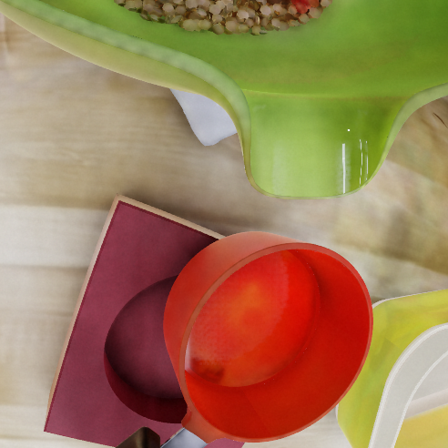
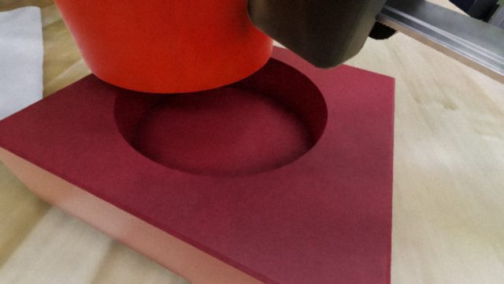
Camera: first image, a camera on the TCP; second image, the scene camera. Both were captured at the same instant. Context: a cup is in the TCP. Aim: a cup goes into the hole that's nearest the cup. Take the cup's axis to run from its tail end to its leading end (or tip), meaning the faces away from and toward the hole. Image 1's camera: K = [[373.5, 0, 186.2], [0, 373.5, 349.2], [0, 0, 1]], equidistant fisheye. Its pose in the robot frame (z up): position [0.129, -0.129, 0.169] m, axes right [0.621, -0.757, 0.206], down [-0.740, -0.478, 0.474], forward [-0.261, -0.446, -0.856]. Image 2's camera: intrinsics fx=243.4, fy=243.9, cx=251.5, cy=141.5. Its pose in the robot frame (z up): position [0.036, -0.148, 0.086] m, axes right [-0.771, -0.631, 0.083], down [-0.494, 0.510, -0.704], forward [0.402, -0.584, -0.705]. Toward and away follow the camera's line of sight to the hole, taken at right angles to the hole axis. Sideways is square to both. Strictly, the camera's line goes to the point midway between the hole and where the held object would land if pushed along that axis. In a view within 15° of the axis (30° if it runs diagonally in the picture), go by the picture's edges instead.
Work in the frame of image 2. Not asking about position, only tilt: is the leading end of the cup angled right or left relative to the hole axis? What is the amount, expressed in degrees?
right, 3 deg

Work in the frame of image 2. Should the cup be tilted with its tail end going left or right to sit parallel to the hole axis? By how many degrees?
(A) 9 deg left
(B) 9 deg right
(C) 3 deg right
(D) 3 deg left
C

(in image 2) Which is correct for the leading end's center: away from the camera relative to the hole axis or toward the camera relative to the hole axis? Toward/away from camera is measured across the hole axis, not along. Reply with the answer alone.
away

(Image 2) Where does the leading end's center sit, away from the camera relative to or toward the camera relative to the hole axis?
away

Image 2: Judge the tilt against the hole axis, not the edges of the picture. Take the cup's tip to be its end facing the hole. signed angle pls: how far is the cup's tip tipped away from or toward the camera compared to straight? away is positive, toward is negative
-3°

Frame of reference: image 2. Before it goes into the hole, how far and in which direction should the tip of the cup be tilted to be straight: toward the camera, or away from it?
3° away from the camera
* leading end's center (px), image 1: [248, 317]
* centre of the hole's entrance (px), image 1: [190, 356]
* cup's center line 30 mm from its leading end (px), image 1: [282, 349]
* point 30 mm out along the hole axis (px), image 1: [208, 397]
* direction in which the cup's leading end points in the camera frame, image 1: [-0.24, -0.42, 0.87]
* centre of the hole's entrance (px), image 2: [225, 94]
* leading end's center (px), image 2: [185, 49]
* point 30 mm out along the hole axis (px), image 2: [226, 1]
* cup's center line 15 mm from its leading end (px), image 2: [178, 8]
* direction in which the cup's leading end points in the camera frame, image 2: [-0.03, 0.73, 0.68]
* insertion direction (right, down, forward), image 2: [-0.08, 0.70, 0.71]
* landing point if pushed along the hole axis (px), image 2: [186, 60]
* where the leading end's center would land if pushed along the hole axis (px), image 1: [244, 312]

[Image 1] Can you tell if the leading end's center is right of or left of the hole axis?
right

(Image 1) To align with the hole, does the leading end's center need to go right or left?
left

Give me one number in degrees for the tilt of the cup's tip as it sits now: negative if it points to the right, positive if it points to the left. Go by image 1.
+3°

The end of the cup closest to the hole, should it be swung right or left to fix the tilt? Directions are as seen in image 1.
It should be swung right.
